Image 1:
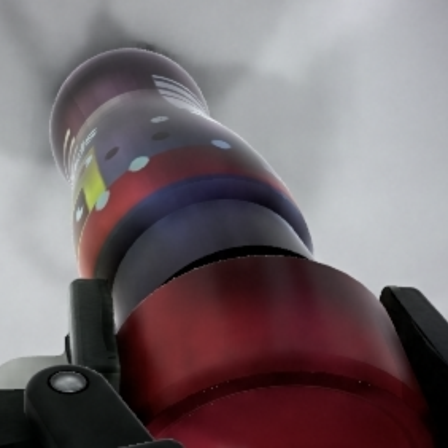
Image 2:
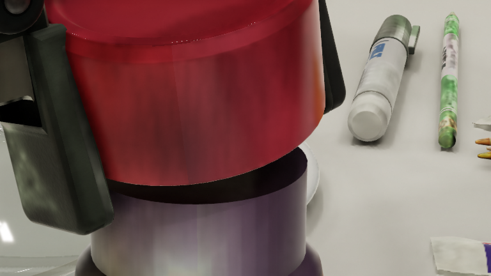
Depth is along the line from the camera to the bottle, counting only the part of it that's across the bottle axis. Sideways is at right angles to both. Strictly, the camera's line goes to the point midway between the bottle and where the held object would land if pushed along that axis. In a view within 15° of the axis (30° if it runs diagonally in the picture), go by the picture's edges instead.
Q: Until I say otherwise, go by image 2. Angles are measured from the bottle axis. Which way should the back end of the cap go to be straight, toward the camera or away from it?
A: Away from the camera, by 9.6°.
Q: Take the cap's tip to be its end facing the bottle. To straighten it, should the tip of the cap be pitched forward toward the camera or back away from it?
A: The tip should be pitched forward toward the camera.
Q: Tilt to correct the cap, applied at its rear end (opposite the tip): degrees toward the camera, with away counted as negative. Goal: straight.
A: -9.6°
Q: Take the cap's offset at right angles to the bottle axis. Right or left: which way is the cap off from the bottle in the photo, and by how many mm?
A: Left, 1 mm
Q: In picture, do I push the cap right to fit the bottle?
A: Yes
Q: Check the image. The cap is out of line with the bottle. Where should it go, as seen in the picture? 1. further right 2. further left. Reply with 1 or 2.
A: 1
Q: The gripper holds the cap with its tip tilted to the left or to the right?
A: The tip is tilted to the right.
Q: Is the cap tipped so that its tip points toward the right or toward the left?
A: Its tip points toward the right.
